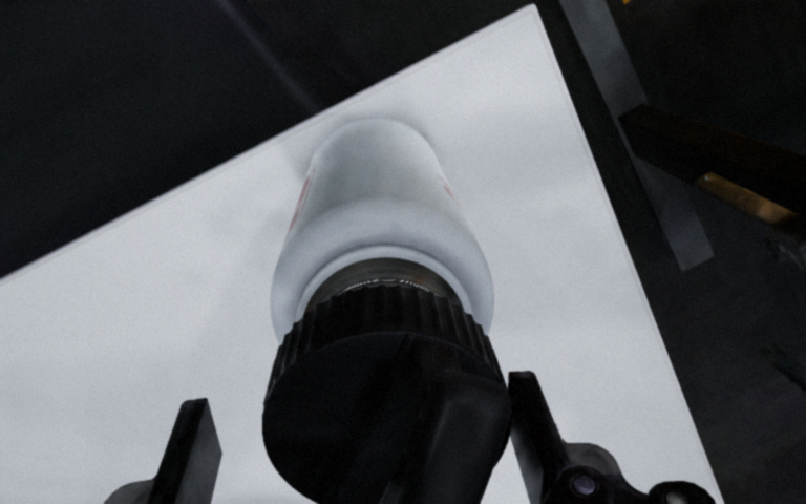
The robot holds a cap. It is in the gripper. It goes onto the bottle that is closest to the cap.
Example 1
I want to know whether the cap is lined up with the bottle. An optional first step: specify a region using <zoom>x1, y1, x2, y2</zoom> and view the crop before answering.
<zoom>110, 54, 560, 504</zoom>
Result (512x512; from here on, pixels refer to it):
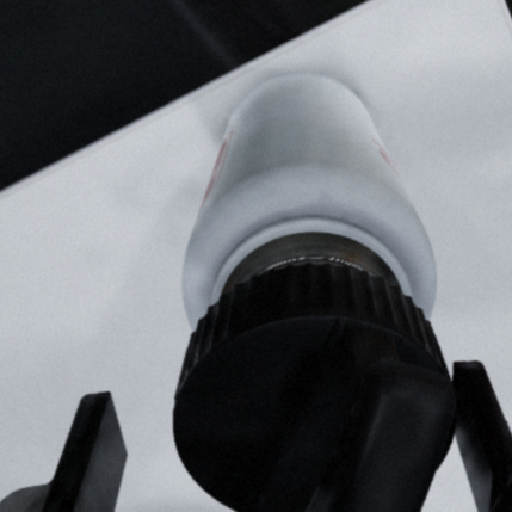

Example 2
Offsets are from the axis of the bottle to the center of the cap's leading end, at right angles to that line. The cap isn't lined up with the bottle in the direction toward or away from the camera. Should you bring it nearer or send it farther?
Farther

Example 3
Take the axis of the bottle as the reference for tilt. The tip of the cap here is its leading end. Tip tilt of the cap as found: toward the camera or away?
As found, the tip is tilted 7° toward the camera.

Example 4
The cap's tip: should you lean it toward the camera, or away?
away
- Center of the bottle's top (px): (313, 341)
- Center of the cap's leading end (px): (313, 369)
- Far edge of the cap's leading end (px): (318, 460)
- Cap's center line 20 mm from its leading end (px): (316, 422)
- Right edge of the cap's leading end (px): (439, 361)
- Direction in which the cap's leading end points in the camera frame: [-0.06, -0.48, 0.88]
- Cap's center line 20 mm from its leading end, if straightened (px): (316, 415)
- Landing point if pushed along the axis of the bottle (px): (310, 322)
